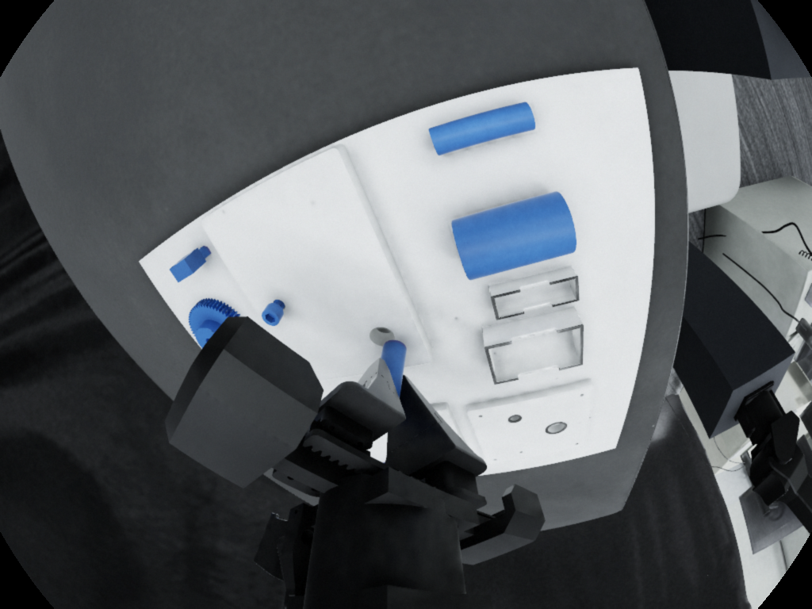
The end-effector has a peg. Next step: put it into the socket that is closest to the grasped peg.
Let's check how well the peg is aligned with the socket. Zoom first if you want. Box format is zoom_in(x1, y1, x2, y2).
zoom_in(350, 310, 450, 410)
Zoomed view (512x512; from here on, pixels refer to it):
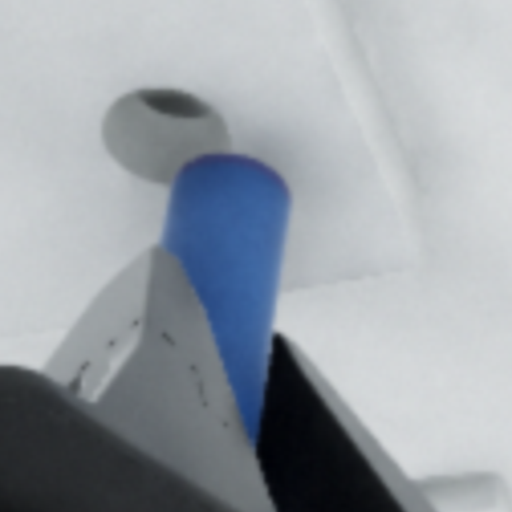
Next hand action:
Shift the peg 10 mm left and 6 mm to the near side. Then push it straight in.
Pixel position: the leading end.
[231, 196]
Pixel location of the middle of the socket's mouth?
[166, 138]
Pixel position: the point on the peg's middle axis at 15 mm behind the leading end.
[214, 278]
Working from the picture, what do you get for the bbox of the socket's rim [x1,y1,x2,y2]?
[101, 88, 230, 185]
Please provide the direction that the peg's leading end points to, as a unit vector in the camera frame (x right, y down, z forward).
[0.11, -0.58, 0.81]
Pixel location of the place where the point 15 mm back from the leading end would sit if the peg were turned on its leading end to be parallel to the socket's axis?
[215, 279]
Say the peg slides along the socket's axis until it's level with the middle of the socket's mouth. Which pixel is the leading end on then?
[233, 186]
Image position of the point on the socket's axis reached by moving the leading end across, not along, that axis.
[163, 148]
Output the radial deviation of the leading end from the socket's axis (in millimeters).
11
